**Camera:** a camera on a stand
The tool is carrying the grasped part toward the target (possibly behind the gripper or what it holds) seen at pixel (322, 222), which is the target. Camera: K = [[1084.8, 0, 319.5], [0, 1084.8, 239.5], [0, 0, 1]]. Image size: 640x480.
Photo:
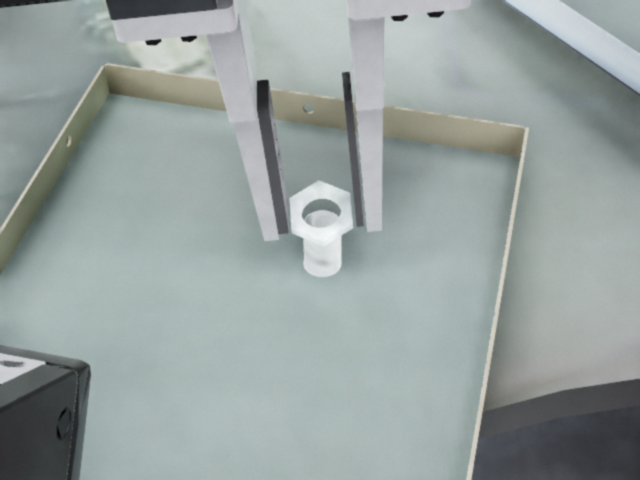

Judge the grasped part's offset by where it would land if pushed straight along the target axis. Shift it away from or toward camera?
Away
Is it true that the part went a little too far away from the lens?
No
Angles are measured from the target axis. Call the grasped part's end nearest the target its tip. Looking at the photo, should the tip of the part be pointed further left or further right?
It should be pointed further left.
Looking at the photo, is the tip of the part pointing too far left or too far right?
It's pointing too far right.
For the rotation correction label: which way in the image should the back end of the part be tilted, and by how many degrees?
Right, 3.4°
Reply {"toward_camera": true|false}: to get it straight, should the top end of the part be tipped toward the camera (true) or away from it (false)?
{"toward_camera": false}
